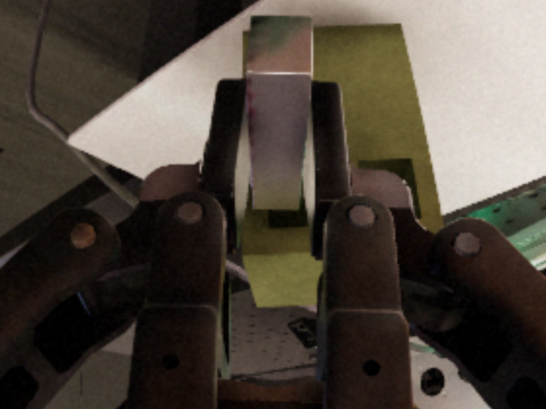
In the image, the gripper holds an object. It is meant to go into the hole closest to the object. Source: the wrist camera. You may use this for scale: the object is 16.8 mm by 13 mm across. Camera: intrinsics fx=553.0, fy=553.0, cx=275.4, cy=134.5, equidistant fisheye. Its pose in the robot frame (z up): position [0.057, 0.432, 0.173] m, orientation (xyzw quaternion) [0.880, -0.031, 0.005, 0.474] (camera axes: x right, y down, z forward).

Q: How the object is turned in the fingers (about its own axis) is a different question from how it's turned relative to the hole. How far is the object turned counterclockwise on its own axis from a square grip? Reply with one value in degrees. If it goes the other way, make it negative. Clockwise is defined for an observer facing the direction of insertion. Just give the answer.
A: -1

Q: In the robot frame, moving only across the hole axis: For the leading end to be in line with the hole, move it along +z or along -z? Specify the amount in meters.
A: 0.0018 m +z
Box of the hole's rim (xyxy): [261, 162, 322, 228]
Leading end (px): x=276, y=184
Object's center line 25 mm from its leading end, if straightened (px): x=272, y=137
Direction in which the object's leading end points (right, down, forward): [-0.01, 0.56, 0.83]

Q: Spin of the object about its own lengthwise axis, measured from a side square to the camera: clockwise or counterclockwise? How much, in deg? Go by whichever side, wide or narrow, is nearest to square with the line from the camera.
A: 1° clockwise

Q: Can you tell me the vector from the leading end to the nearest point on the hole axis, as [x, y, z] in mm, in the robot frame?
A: [4.0, 0.0, 1.8]

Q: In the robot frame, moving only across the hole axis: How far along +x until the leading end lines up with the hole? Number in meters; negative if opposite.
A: 0.0040

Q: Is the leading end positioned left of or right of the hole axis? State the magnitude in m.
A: 0.0039 m left

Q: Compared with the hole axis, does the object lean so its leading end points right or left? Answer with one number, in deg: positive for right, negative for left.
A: -3
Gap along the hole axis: 0.0035 m
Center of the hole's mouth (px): x=291, y=195

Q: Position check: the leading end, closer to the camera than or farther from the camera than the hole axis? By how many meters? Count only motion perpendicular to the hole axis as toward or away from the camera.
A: 0.0019 m farther
